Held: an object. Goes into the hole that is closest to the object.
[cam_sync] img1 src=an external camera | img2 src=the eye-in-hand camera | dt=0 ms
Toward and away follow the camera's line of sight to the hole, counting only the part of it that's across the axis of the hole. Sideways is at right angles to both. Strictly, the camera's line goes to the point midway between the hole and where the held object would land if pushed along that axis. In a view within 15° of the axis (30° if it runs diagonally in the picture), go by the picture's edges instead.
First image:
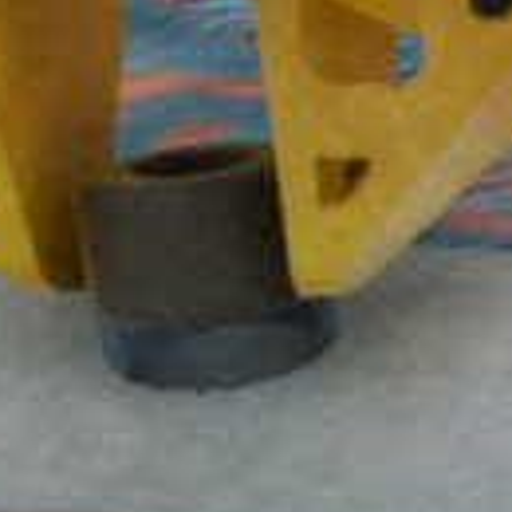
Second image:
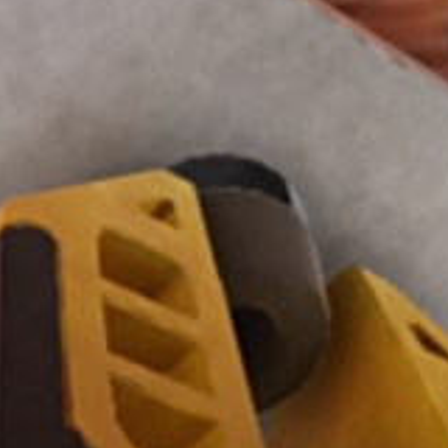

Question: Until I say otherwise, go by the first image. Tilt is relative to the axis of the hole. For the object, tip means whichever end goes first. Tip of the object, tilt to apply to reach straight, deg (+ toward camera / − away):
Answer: -15°

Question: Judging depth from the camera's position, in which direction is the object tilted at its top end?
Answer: Away from the camera's position
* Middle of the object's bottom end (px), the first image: (220,291)
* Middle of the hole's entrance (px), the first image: (223,322)
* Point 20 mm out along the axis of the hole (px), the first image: (189,154)
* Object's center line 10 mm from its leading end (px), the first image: (200,200)
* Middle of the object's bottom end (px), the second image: (214,267)
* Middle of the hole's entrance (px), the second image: (210,253)
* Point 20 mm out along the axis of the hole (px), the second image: (246,332)
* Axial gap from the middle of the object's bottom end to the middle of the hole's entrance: 3.8 mm
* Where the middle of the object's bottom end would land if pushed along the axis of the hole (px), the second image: (207,254)
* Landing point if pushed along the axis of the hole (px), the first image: (226,321)
